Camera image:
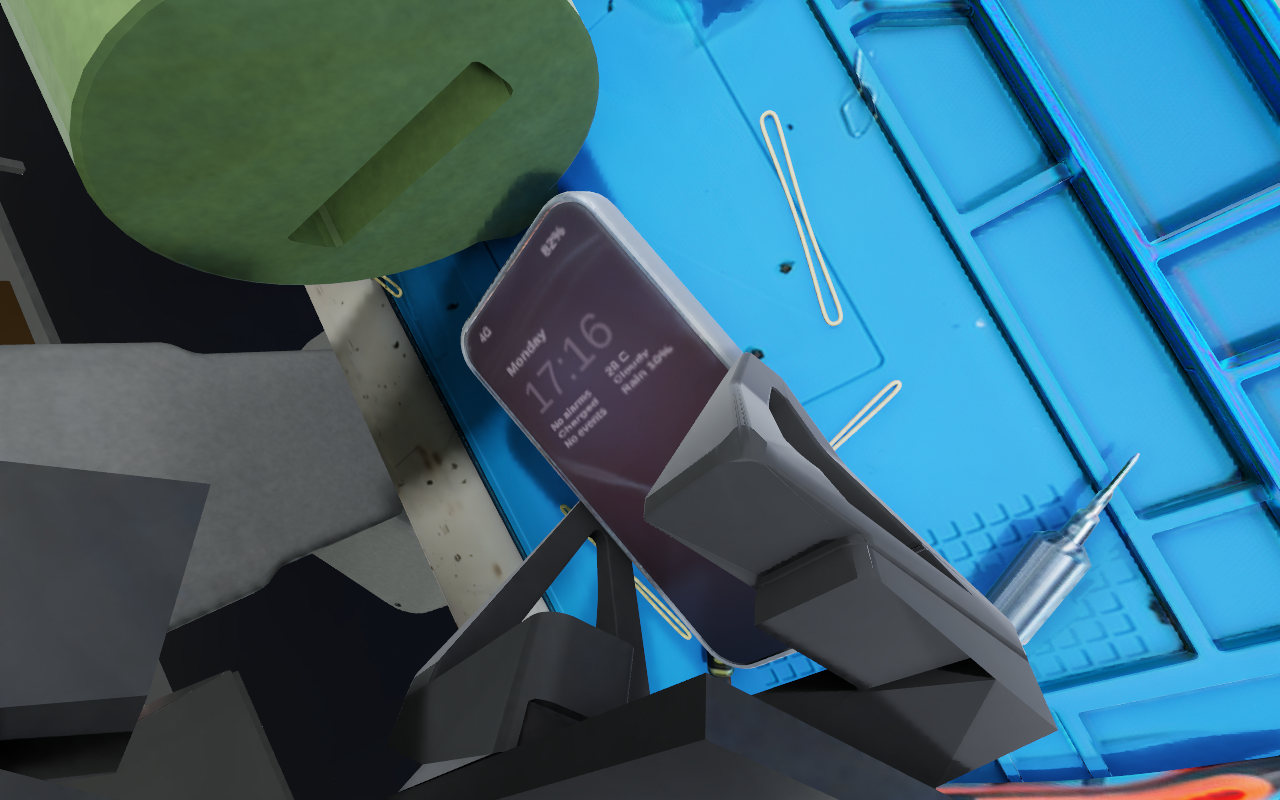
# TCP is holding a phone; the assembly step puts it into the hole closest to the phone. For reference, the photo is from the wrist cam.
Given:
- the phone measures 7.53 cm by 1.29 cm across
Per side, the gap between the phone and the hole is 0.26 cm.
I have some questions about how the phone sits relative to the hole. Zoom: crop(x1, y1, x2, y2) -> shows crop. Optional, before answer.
crop(150, 0, 750, 600)
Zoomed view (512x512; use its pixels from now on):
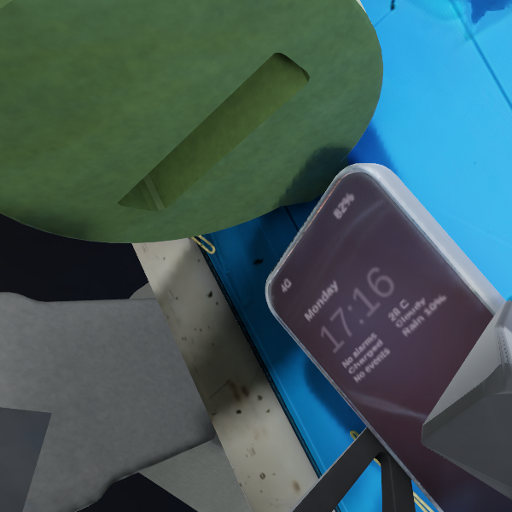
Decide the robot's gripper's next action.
Swing the phone's tail end 13.6° to the left, pivoting on its leading end. Roll it 12.5° clockwise, as seen from its tail end. Move the phone 17 mm to the left and 13 mm toward the viewer. Then guide it straight in.
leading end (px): (308, 227)
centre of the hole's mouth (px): (210, 143)
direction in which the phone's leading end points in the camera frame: [-0.65, -0.76, 0.04]
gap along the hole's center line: 34 mm
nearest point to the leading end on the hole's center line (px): (254, 233)
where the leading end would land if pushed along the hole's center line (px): (267, 146)
